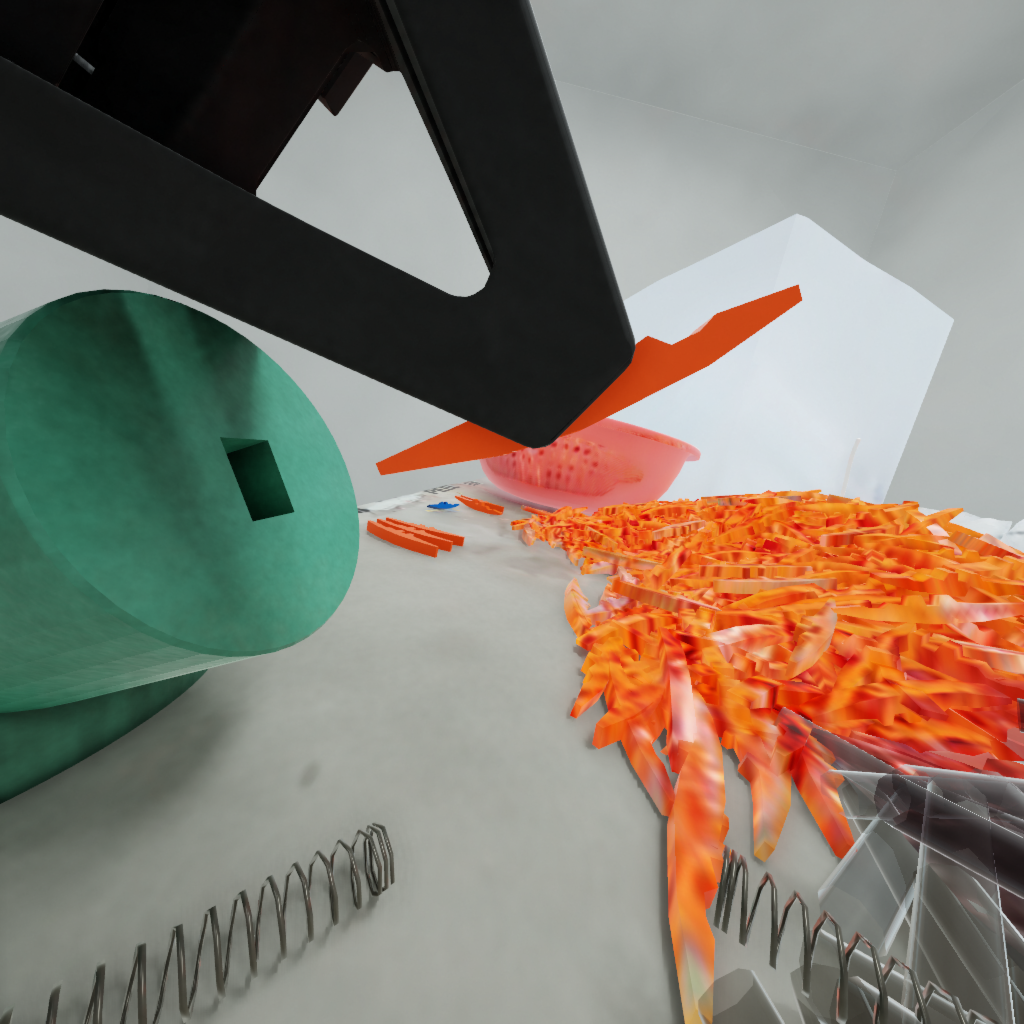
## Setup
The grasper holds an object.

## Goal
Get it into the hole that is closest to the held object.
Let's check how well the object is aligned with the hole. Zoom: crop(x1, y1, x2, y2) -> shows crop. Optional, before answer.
crop(80, 320, 530, 770)
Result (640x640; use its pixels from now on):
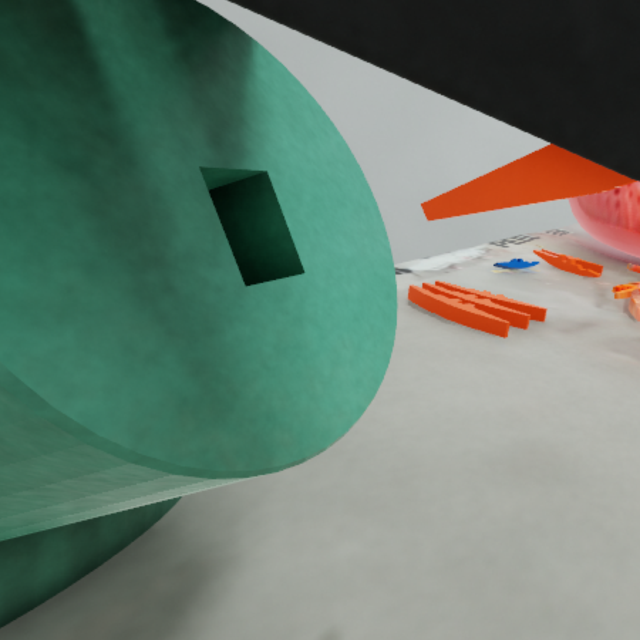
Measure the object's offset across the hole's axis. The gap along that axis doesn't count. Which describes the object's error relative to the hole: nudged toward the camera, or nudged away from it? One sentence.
It's nudged toward the camera.
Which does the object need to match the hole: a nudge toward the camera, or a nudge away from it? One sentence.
It needs a nudge away from the camera.
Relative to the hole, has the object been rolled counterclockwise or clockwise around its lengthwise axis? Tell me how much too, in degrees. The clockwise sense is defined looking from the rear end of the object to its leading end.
1 deg counterclockwise
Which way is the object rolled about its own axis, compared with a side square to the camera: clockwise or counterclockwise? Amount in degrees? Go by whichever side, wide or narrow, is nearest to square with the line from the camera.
7 deg clockwise
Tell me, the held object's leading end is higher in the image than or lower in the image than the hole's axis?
Lower
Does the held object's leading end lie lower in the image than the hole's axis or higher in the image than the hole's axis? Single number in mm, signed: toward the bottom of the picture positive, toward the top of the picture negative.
3.8
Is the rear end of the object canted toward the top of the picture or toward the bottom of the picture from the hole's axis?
Up
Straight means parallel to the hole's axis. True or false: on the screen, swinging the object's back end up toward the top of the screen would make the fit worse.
True
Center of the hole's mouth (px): (257, 225)
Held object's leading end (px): (438, 212)
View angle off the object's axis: 67 deg
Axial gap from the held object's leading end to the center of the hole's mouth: 20.9 mm
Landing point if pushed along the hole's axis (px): (231, 275)
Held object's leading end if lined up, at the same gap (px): (446, 165)
